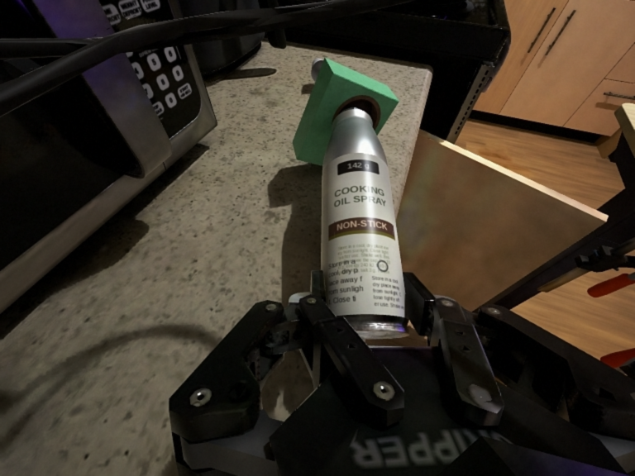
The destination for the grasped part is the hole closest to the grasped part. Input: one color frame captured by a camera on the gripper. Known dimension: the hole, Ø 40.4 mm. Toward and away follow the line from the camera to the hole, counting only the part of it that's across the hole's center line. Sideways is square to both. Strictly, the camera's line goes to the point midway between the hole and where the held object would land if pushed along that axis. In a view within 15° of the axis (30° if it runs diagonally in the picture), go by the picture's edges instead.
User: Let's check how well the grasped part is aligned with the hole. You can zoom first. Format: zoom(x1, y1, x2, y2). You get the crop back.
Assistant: zoom(270, 60, 480, 270)
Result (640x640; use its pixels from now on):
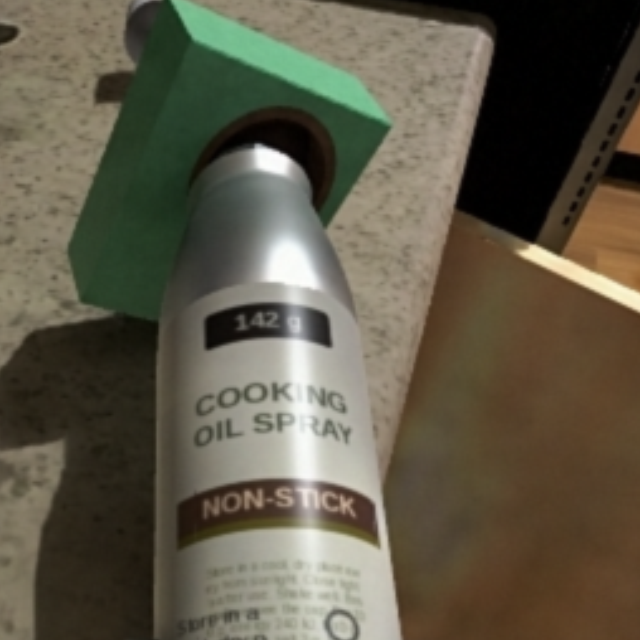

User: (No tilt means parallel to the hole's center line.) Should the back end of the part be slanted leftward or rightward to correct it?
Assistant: It should be slanted rightward.

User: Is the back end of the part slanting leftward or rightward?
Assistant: It slants leftward.

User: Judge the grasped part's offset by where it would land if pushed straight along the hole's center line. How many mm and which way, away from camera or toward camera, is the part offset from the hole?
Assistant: 7.8 mm toward the camera.

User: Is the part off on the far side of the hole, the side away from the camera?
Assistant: No

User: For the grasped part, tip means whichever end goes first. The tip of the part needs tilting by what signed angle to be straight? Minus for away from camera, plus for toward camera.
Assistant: -2°

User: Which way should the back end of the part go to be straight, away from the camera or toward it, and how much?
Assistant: Toward the camera, 2 degrees.
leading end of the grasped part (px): (247, 179)
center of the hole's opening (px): (261, 185)
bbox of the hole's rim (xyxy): [198, 118, 325, 244]
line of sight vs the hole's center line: 36°
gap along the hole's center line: 4.2 mm
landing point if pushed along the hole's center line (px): (243, 172)
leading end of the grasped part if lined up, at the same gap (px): (265, 193)
